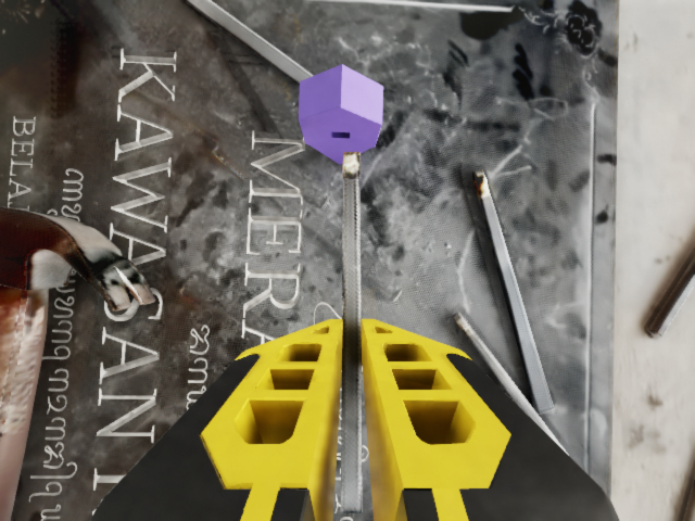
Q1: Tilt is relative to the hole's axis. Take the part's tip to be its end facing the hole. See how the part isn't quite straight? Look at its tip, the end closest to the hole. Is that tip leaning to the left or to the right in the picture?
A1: Left

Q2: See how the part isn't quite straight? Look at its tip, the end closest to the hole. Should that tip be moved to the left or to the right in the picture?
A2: Right

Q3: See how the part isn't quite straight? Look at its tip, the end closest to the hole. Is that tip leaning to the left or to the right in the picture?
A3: Left

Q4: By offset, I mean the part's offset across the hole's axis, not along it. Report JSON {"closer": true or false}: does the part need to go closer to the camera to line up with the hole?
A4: {"closer": false}

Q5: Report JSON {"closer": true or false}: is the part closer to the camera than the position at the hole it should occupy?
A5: {"closer": true}

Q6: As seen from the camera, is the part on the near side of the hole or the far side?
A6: near

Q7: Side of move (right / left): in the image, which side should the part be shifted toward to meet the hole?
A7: Left

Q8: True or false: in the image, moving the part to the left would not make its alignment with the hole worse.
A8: True

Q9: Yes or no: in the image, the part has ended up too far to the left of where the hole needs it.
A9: No
